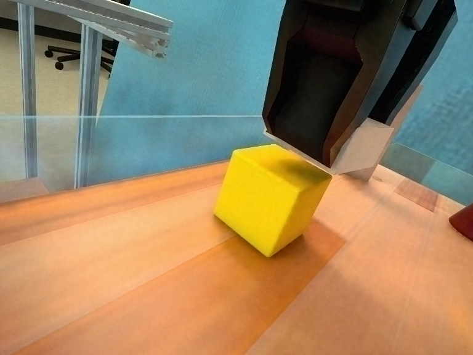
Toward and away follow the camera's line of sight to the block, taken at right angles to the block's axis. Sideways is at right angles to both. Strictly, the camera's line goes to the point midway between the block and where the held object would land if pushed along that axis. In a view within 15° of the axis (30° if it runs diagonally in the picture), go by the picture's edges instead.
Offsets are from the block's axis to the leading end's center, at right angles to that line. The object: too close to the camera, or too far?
Too close
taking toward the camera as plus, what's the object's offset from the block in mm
+2 mm
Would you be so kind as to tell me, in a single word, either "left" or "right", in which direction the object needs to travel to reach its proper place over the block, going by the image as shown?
left
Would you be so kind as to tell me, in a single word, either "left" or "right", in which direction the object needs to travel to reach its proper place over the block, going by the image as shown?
left
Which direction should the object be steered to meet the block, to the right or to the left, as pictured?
It should be steered to the left.
